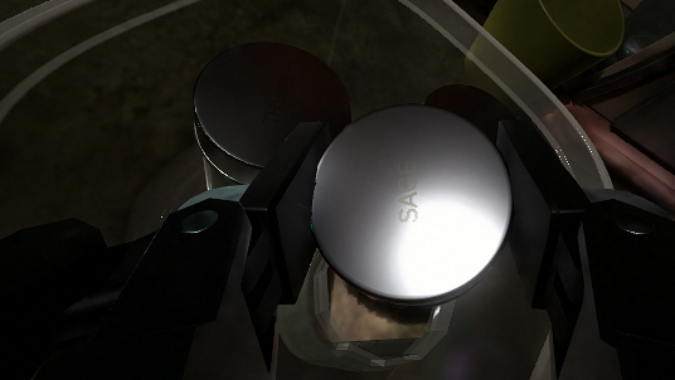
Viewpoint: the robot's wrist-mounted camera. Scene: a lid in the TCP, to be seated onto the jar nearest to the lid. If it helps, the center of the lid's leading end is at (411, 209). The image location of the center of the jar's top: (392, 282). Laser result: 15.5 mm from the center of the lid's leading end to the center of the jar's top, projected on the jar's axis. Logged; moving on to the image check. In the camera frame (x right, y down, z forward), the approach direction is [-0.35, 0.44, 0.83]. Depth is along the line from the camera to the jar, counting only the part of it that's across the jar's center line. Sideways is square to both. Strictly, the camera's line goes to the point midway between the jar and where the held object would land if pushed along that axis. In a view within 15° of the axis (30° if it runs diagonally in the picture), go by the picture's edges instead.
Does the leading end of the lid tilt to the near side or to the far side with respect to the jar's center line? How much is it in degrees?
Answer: far side, 26.0 degrees
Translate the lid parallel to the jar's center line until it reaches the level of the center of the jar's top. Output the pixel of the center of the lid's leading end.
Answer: (389, 226)
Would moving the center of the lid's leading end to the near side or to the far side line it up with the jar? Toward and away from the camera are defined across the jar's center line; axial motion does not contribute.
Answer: near side
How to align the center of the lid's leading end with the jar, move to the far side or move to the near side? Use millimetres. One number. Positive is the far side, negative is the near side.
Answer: -7.2
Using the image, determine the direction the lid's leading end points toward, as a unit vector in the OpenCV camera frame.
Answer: [0.13, 0.40, 0.91]
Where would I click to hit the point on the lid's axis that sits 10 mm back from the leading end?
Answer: (408, 197)
